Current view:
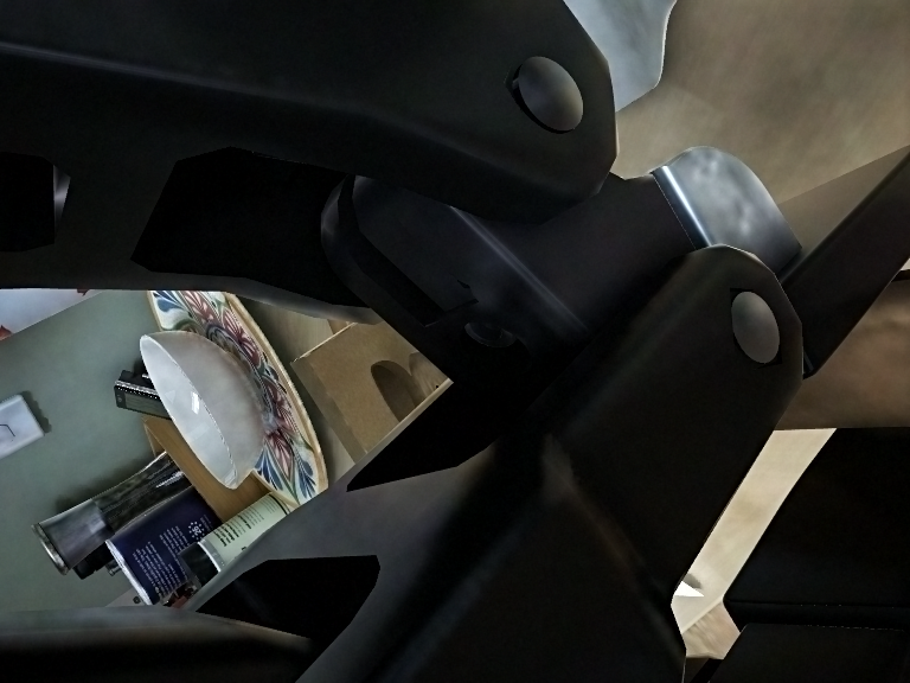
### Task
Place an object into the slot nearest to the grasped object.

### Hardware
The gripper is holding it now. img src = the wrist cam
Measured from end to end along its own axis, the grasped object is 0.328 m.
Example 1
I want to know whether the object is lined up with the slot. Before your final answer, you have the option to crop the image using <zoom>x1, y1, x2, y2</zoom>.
<zoom>330, 340, 480, 490</zoom>
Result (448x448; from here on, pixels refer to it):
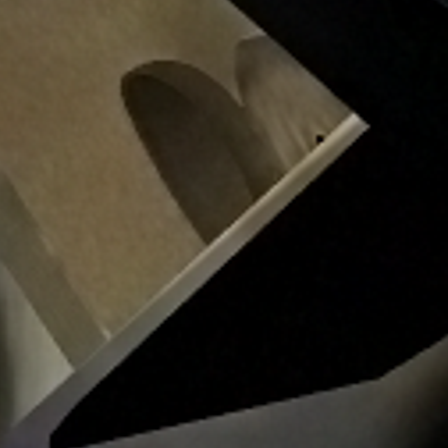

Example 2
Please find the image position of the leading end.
x=306, y=137

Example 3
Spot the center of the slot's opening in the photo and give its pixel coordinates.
x=219, y=168

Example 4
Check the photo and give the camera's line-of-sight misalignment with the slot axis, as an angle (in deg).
27°

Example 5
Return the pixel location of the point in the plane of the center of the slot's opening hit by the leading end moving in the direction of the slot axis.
x=206, y=164

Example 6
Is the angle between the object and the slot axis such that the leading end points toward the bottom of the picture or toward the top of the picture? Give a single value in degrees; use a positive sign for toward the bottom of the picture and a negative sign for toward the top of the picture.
-3

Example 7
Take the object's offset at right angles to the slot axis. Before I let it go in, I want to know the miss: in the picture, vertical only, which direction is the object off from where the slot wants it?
Up

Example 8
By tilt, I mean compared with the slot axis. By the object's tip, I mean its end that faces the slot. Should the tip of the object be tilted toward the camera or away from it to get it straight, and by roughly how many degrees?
Toward the camera, 13°

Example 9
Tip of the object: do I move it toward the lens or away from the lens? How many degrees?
Toward the lens, 13°

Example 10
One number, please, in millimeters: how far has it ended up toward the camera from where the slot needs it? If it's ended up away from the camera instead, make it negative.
+1.5 mm
